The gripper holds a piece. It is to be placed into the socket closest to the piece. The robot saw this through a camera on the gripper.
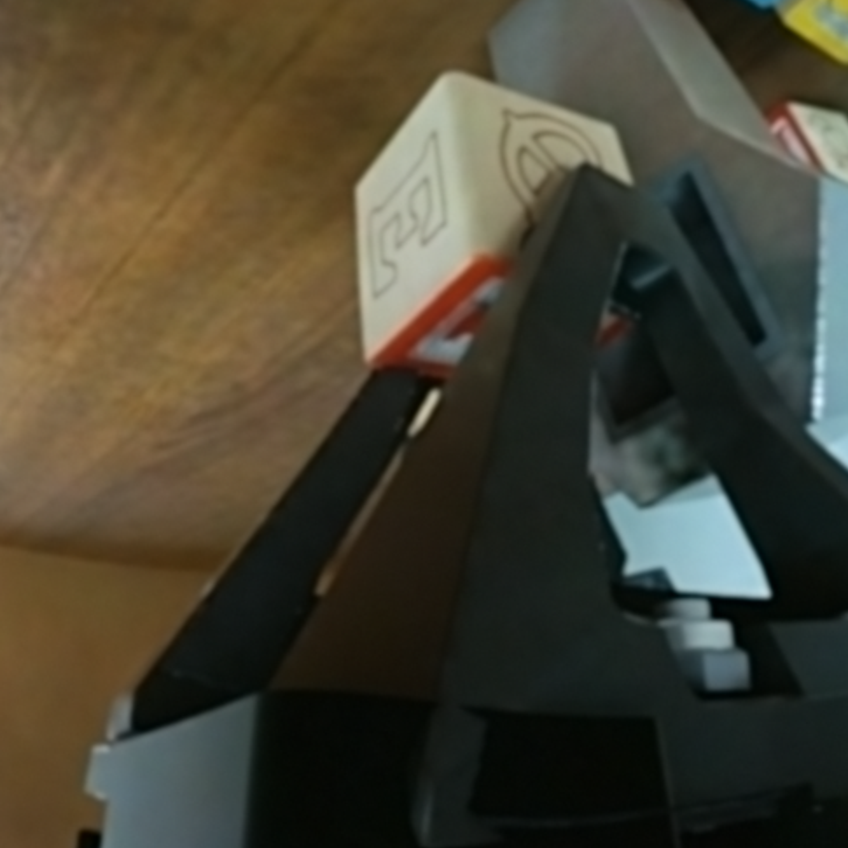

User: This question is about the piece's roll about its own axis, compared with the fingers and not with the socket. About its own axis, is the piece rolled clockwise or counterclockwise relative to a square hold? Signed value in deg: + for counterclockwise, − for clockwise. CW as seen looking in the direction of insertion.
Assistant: 1.0
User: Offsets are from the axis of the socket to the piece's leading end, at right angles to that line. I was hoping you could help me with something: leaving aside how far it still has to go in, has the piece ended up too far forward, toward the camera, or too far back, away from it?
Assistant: back
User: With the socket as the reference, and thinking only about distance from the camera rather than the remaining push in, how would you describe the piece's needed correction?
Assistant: Closer to the camera
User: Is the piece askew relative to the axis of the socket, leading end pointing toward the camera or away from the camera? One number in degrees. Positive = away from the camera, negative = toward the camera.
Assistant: -7.7
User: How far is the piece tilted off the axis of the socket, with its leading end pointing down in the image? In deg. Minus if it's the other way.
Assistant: 0.6
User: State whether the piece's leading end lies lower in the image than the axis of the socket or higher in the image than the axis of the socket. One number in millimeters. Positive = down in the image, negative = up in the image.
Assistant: -4.5
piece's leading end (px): (582, 260)
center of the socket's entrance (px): (654, 301)
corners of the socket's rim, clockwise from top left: (563, 268), (689, 169), (768, 338), (616, 428)
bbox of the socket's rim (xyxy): [563, 169, 768, 428]
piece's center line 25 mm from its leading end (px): (434, 225)
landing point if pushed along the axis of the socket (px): (636, 270)
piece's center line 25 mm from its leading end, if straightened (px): (446, 230)
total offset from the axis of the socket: 6.6 mm
